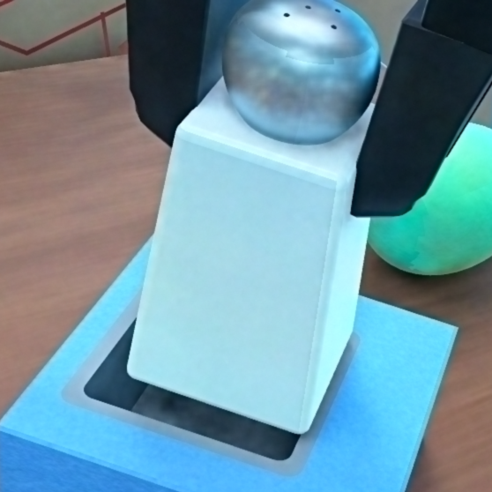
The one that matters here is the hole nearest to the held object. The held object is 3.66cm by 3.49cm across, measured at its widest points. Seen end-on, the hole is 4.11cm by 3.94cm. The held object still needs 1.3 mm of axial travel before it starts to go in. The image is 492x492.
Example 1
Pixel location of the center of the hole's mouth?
(221, 364)

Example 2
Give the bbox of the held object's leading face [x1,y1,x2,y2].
[122, 276, 353, 440]

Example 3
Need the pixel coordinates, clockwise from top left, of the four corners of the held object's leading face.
(192, 276), (353, 330), (305, 440), (122, 378)

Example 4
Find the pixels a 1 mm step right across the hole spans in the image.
5.1

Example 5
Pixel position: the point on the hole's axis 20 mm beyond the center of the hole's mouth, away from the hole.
(232, 286)

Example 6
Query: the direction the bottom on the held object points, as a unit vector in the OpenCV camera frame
[-0.22, 0.73, 0.64]

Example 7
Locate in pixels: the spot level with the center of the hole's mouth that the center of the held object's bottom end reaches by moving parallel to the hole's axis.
(244, 357)

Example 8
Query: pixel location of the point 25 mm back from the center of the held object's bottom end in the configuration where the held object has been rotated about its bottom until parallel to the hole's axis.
(260, 253)

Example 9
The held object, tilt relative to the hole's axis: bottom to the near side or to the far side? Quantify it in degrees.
far side, 1°

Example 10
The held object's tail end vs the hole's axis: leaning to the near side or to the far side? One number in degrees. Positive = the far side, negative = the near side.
-1

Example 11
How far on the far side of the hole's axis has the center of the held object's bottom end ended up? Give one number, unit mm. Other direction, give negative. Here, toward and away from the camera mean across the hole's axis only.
3

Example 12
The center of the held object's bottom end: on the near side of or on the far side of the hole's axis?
far side

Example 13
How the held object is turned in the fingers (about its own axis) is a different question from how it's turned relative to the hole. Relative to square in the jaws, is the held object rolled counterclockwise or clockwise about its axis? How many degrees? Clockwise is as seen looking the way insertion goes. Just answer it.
counterclockwise, 1°

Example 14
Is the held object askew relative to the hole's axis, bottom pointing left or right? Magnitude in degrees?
left, 1°

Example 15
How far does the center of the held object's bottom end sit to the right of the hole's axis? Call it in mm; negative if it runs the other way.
4

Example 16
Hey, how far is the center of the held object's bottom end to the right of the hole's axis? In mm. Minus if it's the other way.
4
